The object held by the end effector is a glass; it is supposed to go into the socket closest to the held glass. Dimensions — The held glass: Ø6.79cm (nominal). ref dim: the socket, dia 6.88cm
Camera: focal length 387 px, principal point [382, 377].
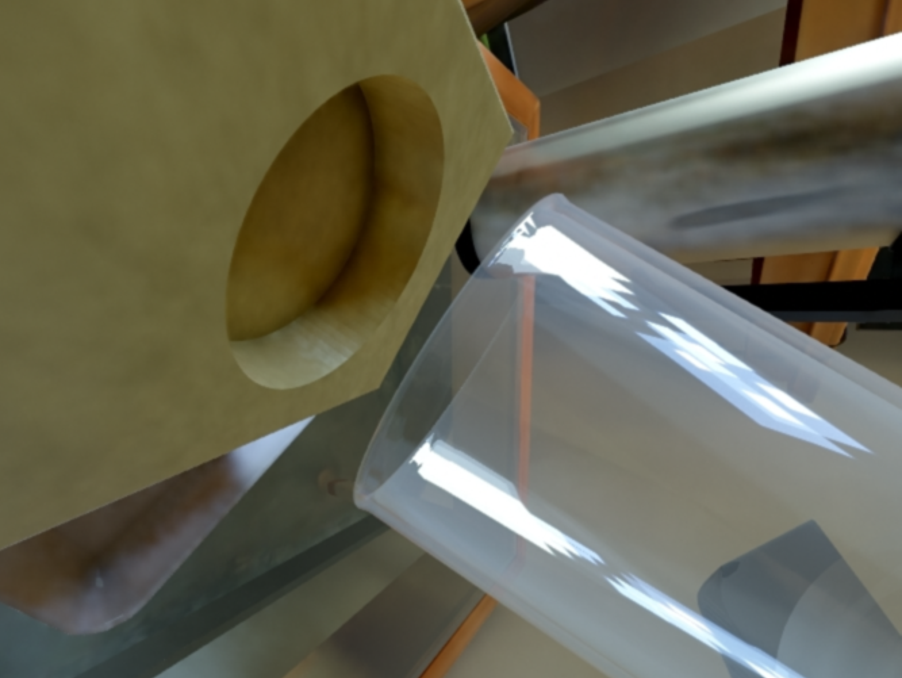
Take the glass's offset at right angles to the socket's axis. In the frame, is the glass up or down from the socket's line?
It's down from the line in the frame.
